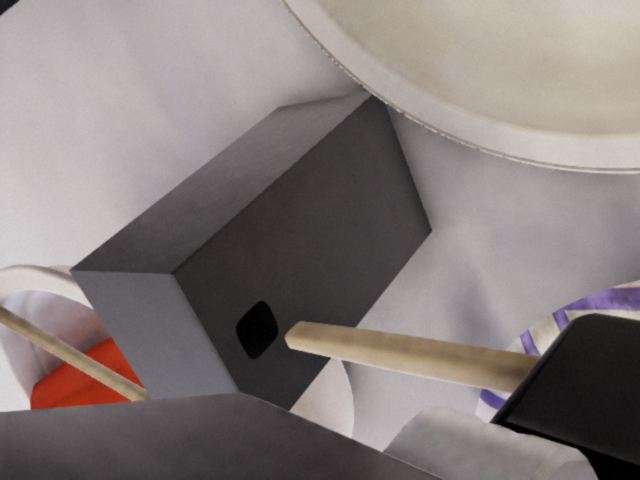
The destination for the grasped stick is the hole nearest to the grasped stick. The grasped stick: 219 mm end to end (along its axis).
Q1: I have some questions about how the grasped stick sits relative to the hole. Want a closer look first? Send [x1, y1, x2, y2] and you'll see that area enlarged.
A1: [130, 100, 480, 450]
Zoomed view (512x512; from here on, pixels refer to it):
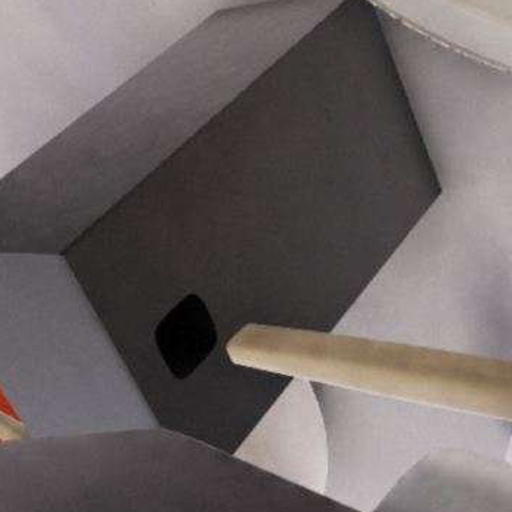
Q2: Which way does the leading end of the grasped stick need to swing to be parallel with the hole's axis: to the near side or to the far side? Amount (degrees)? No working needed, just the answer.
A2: 6° to the near side
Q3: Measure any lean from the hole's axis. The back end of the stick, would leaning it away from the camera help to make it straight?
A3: Yes
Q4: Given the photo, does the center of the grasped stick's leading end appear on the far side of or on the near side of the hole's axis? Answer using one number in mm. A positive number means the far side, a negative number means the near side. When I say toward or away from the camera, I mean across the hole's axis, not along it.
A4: -6
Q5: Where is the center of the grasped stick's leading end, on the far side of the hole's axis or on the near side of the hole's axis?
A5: Near side
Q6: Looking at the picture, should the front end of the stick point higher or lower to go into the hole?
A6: lower
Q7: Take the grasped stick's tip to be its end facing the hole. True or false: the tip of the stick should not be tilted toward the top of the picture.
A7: True
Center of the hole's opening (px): [187, 336]
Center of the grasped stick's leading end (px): [240, 342]
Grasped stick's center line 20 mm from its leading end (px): [357, 363]
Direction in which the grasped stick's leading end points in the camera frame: [-0.68, -0.02, 0.73]
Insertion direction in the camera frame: [-0.75, 0.01, 0.66]
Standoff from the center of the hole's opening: 16 mm
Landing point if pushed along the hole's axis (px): [153, 333]
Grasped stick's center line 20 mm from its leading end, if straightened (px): [369, 356]
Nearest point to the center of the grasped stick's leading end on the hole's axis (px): [274, 345]
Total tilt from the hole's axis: 6°
